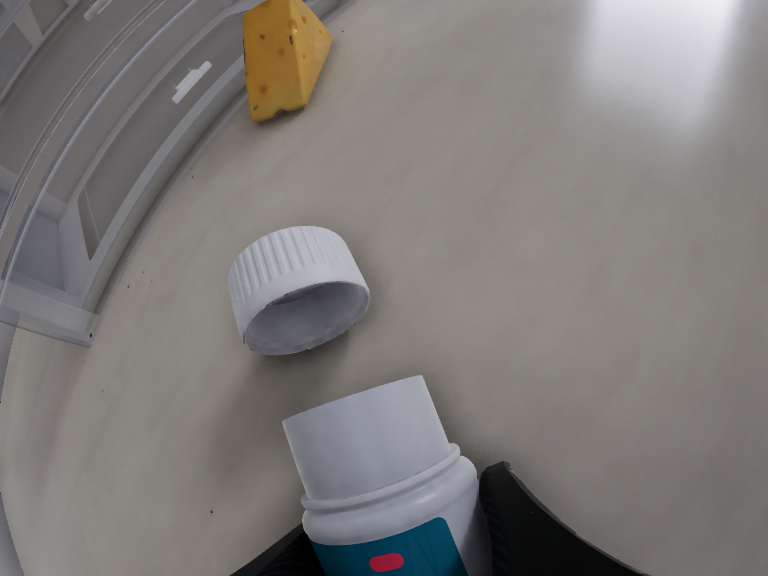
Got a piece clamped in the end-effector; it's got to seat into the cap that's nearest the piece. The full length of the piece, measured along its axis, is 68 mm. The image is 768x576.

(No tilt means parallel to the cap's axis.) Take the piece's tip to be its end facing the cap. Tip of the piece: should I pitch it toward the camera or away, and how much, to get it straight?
Away, 6.4°
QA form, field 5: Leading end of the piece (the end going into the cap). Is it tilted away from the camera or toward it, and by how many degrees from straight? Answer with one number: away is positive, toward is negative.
-6.4°
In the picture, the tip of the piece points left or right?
right
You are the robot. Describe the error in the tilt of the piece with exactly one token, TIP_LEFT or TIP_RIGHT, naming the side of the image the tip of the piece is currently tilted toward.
TIP_RIGHT
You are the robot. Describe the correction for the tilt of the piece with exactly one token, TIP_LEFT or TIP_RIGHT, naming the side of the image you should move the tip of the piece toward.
TIP_LEFT
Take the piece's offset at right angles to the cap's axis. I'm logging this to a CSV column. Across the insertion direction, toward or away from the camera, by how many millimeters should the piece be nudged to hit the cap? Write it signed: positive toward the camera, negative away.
-8.8
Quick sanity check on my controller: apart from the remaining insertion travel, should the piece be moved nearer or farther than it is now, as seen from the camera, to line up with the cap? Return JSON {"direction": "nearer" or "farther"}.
{"direction": "farther"}
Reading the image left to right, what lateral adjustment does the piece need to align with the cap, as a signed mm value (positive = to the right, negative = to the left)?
-2.5 mm
